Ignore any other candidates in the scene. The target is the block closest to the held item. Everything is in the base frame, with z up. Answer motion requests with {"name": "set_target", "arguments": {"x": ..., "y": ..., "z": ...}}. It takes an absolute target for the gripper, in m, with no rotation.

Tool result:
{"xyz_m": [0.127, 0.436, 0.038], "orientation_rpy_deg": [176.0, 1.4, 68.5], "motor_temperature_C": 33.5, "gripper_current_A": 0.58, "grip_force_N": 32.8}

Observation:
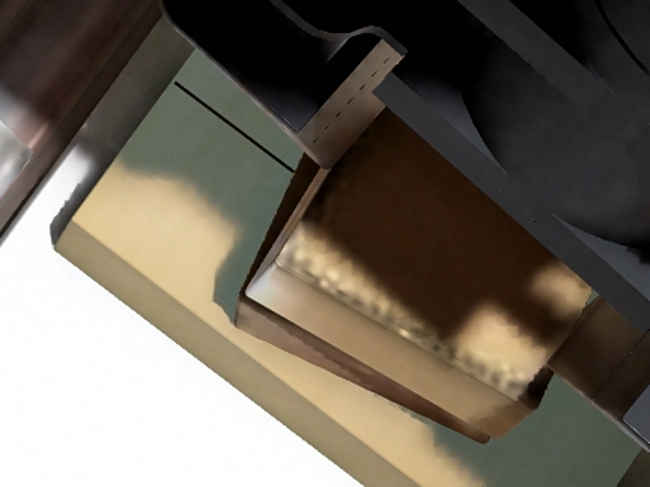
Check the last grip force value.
32.8 N
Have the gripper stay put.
{"name": "set_target", "arguments": {"x": 0.127, "y": 0.436, "z": 0.038}}
